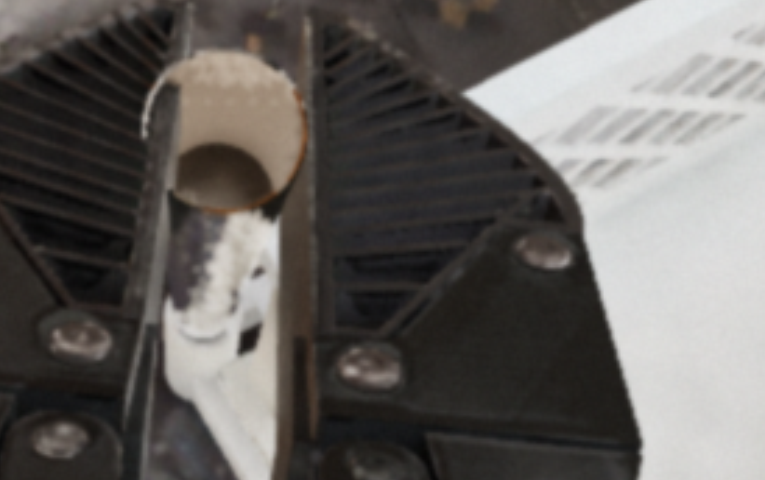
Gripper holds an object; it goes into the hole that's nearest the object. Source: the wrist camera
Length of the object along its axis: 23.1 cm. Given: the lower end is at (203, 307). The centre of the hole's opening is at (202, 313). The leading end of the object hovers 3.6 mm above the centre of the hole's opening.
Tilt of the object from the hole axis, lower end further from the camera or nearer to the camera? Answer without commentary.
Further

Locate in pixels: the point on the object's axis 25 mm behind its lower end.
(204, 300)

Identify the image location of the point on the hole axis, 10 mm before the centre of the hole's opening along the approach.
(203, 301)

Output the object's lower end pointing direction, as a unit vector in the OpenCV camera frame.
[-0.03, -0.01, 1.00]

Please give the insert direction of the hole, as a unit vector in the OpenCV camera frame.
[-0.04, 0.24, 0.97]

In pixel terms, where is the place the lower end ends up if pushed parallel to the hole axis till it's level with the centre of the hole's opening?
(203, 312)

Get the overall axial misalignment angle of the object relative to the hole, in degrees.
14
